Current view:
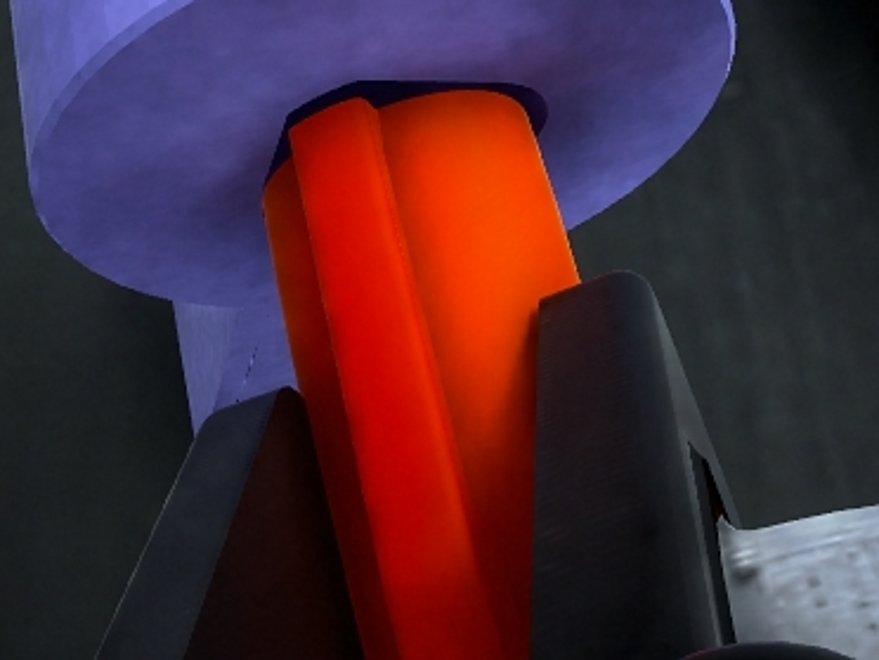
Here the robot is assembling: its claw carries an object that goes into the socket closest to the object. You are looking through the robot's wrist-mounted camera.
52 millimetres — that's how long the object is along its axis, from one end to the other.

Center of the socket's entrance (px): [395, 159]
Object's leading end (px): [387, 158]
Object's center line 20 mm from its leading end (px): [446, 397]
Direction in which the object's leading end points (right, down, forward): [-0.21, -0.86, 0.47]
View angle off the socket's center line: 61.5°
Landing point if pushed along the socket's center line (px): [385, 151]
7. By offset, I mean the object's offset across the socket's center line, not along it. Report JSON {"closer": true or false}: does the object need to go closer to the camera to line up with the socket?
{"closer": false}
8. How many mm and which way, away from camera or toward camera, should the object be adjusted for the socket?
1.7 mm away from the camera.
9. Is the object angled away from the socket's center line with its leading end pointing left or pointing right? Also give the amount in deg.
0.9° right
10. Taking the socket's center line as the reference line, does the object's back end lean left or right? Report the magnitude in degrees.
0.9° left
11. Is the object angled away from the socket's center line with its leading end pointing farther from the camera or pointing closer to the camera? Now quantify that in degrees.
1.6° farther
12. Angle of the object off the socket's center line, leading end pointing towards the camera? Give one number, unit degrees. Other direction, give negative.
-1.6
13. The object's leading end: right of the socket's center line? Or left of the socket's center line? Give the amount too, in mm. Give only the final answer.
0.6 mm left
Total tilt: 1.9°
